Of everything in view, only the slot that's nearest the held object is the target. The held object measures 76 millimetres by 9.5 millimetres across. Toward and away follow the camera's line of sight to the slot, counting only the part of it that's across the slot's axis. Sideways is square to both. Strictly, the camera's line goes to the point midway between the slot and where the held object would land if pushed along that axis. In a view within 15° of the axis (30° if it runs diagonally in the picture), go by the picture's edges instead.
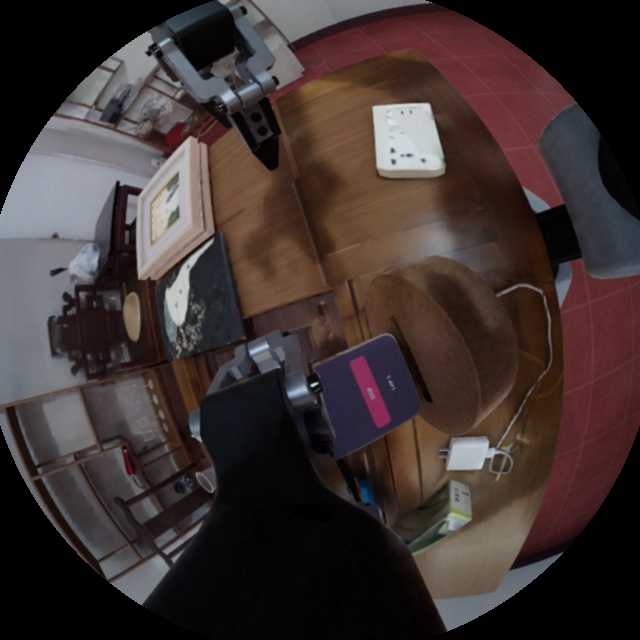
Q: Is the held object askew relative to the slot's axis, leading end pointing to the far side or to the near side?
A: Far side
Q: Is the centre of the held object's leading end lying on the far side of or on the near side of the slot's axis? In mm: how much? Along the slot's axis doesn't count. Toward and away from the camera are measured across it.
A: 10 mm to the far side
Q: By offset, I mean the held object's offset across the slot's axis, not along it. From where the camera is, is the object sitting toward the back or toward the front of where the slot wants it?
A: back
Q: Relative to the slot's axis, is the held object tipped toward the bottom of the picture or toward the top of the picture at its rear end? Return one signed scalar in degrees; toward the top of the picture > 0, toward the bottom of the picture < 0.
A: 1.4
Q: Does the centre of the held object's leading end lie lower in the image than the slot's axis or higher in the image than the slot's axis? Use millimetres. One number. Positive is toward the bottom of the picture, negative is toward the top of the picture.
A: 5
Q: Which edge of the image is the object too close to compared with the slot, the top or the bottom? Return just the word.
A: bottom
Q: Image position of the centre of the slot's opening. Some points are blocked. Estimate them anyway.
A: [412, 361]
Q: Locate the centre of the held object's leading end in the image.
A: [407, 370]
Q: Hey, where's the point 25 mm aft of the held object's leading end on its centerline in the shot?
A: [383, 384]
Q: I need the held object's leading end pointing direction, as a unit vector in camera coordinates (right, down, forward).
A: [0.90, -0.37, 0.21]
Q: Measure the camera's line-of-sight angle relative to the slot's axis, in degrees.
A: 66.0
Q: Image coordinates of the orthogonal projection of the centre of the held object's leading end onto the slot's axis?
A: [409, 363]
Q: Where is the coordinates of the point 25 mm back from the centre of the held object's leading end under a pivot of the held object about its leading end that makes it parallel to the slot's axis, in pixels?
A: [382, 385]
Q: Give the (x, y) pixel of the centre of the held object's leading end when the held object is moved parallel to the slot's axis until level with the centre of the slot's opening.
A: [410, 369]
